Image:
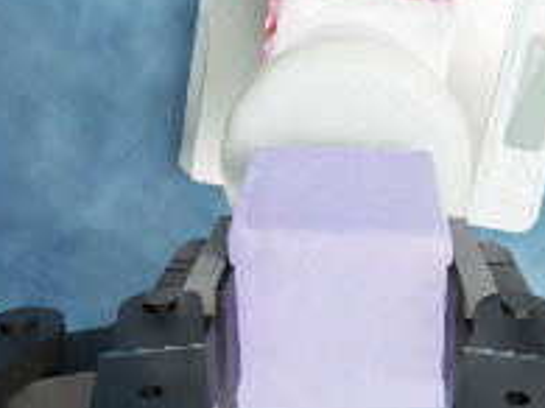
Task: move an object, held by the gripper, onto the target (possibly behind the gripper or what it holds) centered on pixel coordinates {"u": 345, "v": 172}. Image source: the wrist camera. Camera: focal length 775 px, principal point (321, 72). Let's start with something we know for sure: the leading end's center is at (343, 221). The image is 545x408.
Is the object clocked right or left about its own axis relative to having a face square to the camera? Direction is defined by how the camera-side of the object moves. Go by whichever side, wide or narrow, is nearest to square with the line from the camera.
left
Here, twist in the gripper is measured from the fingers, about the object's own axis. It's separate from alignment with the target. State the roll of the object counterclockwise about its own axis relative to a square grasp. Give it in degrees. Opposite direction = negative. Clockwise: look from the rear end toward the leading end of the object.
1
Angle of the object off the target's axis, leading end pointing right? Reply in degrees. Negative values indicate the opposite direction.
0
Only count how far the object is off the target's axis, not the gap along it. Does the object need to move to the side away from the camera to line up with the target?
No
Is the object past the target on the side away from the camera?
Yes
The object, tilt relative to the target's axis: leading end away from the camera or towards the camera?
towards
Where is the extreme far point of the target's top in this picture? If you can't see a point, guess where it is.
(342, 277)
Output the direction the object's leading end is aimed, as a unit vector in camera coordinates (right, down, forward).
[0.04, -0.34, 0.94]
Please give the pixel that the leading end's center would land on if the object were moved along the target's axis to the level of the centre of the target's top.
(343, 215)
